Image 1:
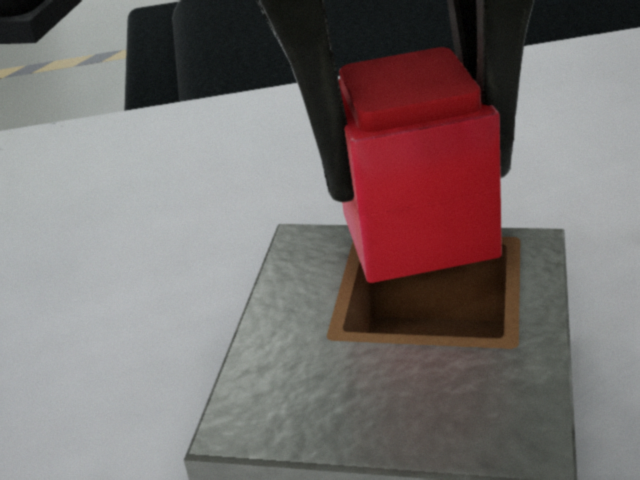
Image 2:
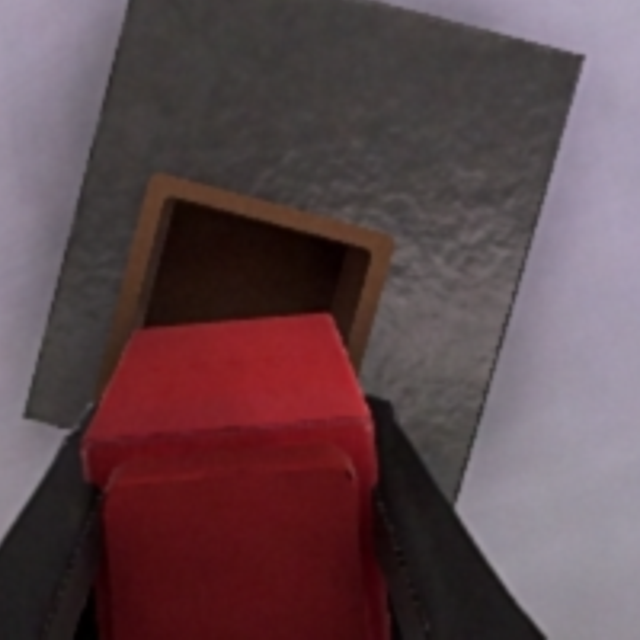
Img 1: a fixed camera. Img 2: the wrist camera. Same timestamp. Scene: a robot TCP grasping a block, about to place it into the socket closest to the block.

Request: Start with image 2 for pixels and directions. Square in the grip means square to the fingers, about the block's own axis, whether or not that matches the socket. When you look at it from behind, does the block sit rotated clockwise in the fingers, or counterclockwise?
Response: counterclockwise
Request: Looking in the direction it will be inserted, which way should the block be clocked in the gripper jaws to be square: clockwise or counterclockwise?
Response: Clockwise
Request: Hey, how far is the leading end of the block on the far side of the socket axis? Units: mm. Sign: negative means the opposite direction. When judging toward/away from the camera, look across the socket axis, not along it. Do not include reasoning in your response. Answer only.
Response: +13
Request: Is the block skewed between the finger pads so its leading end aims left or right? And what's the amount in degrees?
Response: 0 degrees
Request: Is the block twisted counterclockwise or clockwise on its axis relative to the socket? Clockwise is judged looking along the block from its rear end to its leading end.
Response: Counterclockwise
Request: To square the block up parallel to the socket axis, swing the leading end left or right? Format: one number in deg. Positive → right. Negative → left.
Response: +1
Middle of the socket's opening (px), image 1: [428, 285]
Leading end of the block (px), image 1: [418, 233]
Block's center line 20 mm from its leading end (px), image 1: [413, 161]
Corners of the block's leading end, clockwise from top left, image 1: [342, 211], [463, 188], [503, 257], [367, 284]
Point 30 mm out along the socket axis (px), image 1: [423, 174]
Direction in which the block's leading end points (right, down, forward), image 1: [0.12, 0.82, 0.56]
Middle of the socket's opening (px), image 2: [241, 324]
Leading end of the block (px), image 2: [240, 419]
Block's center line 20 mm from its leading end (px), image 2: [239, 488]
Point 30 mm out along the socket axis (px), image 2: [236, 401]
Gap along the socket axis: 6 mm
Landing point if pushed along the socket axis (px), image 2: [241, 403]
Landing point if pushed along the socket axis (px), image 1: [419, 253]
